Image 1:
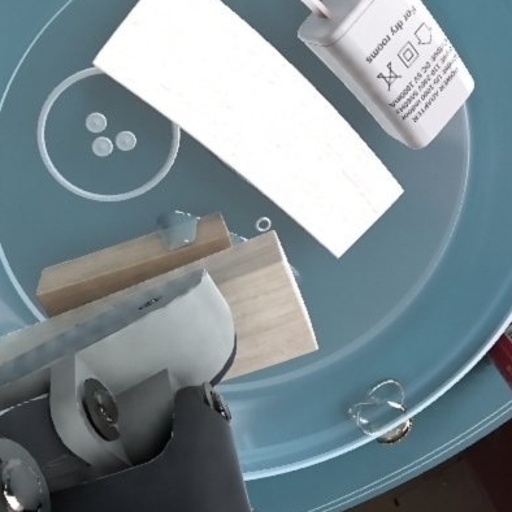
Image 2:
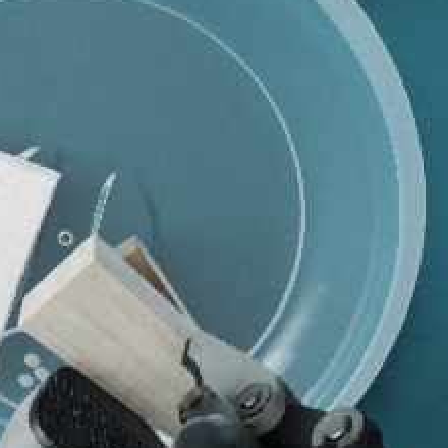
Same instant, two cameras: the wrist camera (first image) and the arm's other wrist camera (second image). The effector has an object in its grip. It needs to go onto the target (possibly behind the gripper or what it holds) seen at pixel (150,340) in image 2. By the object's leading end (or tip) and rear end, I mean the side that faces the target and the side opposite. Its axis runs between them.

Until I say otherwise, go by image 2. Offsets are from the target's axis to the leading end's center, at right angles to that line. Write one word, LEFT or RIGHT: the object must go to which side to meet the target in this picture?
LEFT
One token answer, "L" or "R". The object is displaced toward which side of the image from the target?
R
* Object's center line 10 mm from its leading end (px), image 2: (164, 374)
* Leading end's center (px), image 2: (160, 353)
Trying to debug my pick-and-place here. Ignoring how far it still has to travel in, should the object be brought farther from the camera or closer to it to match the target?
Closer
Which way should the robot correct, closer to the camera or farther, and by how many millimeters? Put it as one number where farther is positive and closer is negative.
-1 mm
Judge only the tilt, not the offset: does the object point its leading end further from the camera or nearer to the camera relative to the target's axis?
Nearer
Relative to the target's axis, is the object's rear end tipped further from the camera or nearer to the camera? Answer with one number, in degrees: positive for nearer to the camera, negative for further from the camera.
-9
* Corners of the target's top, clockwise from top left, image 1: (33, 295), (230, 232), (250, 309), (75, 359)
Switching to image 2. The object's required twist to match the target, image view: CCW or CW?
CW
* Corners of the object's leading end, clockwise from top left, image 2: (23, 297), (94, 232), (270, 398), (206, 438)
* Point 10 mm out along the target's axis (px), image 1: (146, 326)
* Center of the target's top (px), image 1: (144, 303)
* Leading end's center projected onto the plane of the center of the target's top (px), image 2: (158, 340)
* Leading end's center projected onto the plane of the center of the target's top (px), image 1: (141, 310)
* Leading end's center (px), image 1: (142, 329)
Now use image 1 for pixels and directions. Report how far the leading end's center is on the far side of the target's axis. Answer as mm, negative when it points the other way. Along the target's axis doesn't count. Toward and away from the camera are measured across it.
+3
